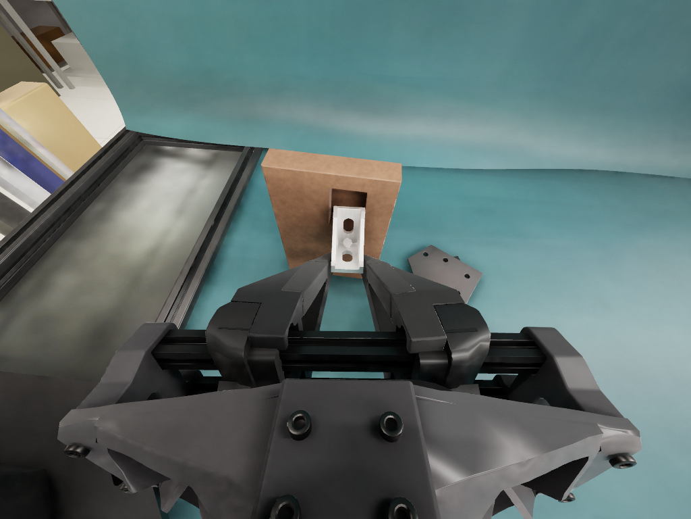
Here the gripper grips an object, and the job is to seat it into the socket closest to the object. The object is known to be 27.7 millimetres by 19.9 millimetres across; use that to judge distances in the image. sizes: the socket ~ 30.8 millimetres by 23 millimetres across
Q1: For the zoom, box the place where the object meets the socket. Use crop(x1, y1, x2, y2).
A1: crop(280, 160, 420, 300)
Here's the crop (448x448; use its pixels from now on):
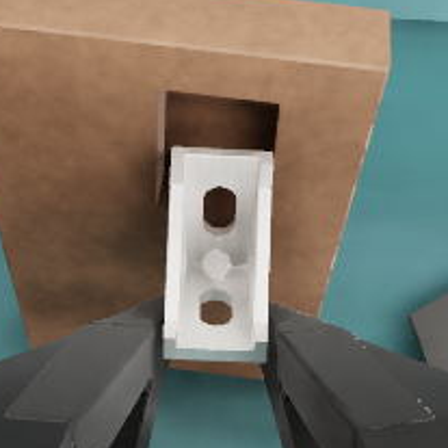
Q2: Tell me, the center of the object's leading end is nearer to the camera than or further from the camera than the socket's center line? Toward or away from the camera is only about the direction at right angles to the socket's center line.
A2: further
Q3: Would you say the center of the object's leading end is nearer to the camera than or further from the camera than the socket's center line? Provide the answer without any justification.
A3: further
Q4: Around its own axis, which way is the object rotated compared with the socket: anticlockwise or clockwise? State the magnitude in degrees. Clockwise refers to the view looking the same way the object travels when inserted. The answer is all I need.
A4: anticlockwise, 2°
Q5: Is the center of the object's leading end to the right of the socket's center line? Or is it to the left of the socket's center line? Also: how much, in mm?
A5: right, 2 mm
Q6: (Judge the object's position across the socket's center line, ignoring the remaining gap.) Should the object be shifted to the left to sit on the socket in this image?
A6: Yes
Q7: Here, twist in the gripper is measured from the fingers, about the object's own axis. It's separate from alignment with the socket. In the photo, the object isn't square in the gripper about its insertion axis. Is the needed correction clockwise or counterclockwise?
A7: Counterclockwise
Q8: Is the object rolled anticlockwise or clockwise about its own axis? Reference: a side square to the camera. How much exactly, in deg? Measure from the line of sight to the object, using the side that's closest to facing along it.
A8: clockwise, 2°
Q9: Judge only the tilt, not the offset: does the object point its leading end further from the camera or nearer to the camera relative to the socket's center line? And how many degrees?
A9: further, 17°
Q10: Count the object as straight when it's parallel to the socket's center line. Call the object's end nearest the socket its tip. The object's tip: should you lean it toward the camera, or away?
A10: toward
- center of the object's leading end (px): [218, 212]
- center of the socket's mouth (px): [214, 159]
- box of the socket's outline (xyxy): [154, 88, 283, 219]
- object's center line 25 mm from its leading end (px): [217, 290]
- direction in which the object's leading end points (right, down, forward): [0.02, -0.64, 0.77]
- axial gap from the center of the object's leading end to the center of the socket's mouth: 7 mm
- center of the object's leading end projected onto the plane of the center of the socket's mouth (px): [222, 187]
